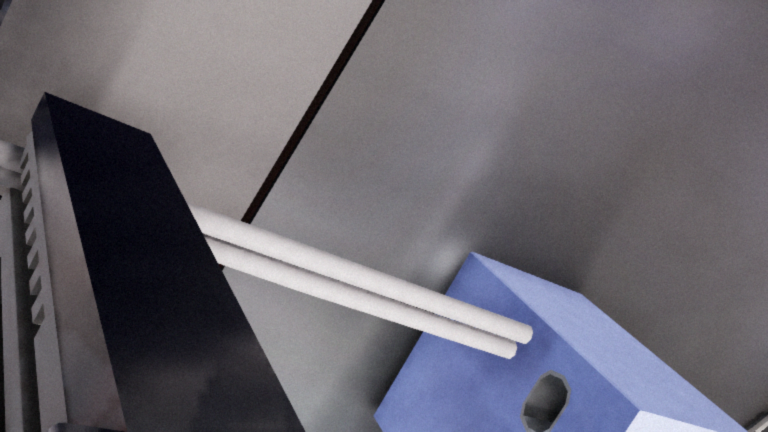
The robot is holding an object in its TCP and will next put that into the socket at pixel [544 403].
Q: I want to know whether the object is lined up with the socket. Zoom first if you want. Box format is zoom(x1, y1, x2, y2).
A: zoom(390, 162, 660, 432)
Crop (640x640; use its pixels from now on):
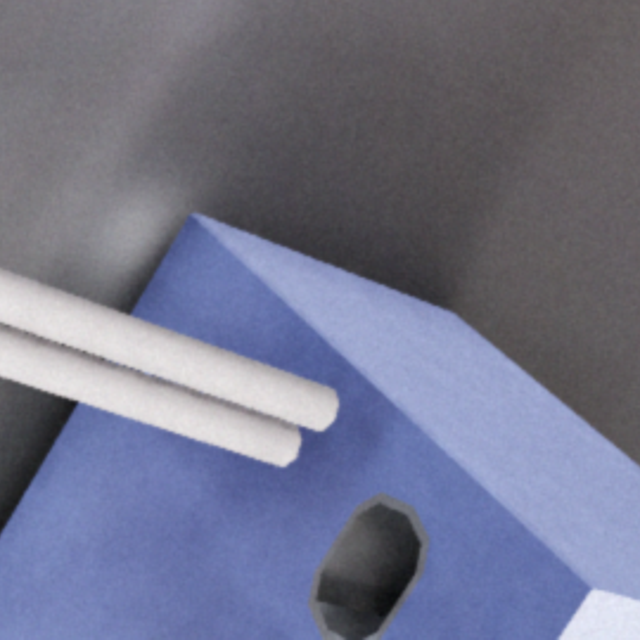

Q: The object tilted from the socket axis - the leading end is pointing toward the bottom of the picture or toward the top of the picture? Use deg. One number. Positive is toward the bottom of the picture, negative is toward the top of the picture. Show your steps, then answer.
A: Leading end at (309, 428)
20 mm back along its center line: (75, 348)
If it were straight, that would be at (83, 357)
The difference has a component of 7.4 px toward the top of the picture
At about 16.48 px/mm, that's 7.4 / 16.48 = 0.4 mm
Its back end leans asin(0.4 / 20) = 1° that way, so its leading end points toward the bottom of the picture
Answer: 1

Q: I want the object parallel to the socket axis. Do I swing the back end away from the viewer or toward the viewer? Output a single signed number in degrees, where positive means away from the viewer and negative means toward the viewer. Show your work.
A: If it were straight, the object would be seen about 45° from end-on
It's seen about 48° from end-on
Its back end leans 48 - 45 = 3° away from the viewer, so its leading end points toward the viewer
Answer: -3

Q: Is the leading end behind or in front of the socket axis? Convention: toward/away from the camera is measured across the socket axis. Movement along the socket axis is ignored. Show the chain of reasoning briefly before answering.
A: Leading end at (309, 428), socket at (367, 572)
Gap along the axis ≈ 7.0 mm
Pushed straight in, it lands at (379, 450)
Its miss has a component of 17.2 px away from the viewer
Scale that way ≈ 11.23 px/mm
Offset = 17.2 / 11.23 = 1.5 mm
Answer: behind

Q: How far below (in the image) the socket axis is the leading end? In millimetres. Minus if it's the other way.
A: -8.1

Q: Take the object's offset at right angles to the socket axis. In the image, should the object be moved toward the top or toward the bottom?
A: Bottom
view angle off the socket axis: 42°
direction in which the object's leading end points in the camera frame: [0.80, 0.33, 0.49]
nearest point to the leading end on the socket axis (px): (295, 554)
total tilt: 3°
